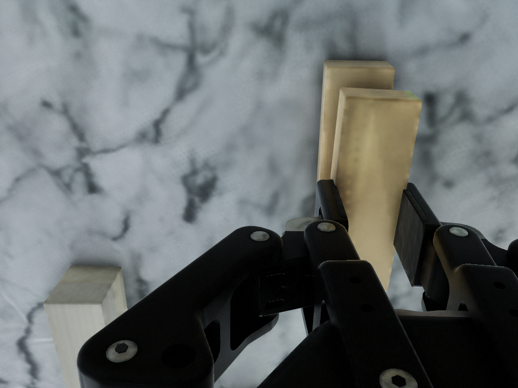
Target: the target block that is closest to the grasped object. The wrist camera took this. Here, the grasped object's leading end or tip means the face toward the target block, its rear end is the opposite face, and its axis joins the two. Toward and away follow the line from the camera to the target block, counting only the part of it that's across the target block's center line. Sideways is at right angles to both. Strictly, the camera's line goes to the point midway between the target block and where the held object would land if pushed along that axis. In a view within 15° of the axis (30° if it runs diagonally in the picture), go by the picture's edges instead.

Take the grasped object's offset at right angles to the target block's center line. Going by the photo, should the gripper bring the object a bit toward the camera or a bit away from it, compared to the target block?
A bit toward the camera, 6 mm.
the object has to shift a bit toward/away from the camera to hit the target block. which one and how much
toward, 6 mm
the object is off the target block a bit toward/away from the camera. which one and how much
away, 6 mm
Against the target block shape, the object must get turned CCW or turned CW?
CCW
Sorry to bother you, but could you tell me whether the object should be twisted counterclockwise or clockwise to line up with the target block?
Counterclockwise
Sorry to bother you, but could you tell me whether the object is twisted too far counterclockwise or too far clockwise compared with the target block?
Clockwise
